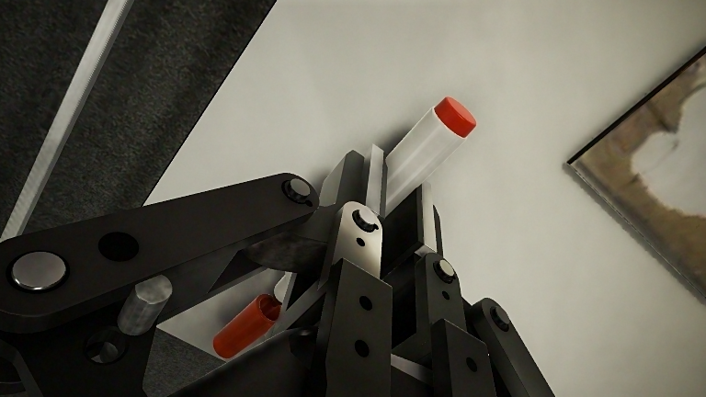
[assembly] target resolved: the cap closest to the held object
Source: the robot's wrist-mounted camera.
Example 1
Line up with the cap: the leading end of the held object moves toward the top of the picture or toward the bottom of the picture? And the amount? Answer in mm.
0.4 mm down

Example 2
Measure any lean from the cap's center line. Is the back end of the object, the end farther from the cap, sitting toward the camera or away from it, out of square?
Toward the camera

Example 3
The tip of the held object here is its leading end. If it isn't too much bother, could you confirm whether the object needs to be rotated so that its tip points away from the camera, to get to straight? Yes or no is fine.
No

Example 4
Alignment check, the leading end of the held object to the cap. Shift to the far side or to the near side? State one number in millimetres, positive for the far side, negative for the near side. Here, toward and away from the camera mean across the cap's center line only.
-1.5

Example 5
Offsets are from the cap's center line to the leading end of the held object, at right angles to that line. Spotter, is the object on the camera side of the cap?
No

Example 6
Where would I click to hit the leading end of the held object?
[272, 306]

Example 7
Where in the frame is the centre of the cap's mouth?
[270, 308]

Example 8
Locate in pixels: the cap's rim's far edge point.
[276, 303]

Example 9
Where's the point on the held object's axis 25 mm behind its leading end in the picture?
[298, 279]

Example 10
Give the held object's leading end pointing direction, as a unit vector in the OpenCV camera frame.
[-0.58, 0.63, 0.52]

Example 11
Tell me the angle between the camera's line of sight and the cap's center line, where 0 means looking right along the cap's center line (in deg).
51

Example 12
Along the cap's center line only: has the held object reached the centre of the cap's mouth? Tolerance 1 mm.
Yes

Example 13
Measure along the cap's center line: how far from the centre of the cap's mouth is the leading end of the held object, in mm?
0.3 mm

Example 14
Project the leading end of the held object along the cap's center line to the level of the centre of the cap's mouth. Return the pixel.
[271, 306]
